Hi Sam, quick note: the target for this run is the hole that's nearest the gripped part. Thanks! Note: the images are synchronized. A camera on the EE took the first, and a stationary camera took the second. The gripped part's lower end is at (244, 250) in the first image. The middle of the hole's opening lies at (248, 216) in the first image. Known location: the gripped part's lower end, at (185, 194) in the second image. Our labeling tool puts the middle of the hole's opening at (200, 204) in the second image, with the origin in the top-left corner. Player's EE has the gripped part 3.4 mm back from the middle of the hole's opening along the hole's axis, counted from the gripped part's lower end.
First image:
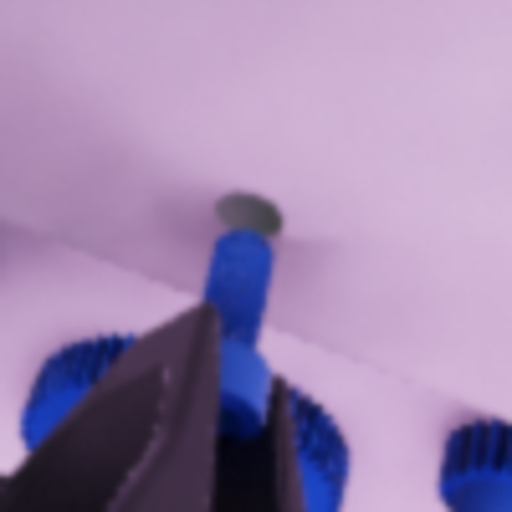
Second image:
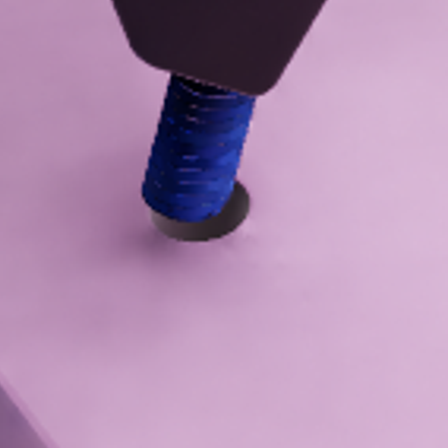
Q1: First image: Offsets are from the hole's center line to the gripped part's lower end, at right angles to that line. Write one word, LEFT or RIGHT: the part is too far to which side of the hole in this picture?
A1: RIGHT

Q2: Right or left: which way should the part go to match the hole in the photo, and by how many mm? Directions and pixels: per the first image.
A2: Left, 0.9 mm

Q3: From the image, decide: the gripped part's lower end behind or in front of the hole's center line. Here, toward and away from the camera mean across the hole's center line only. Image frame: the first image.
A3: Behind

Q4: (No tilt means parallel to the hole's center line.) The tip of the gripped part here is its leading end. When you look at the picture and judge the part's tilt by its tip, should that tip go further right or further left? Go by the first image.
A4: The tip should go further right.

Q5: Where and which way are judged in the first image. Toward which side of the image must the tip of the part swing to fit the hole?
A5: Right

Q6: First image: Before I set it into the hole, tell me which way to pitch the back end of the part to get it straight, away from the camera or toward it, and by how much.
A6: Away from the camera by 6°
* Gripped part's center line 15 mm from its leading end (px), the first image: (228, 337)
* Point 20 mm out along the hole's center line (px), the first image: (210, 336)
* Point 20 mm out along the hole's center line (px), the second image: (221, 22)
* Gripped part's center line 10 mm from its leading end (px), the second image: (210, 102)
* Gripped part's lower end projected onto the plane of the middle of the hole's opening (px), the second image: (182, 225)
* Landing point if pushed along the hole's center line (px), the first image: (250, 231)

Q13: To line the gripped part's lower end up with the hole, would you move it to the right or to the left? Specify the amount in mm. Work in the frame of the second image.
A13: 1.5 mm right
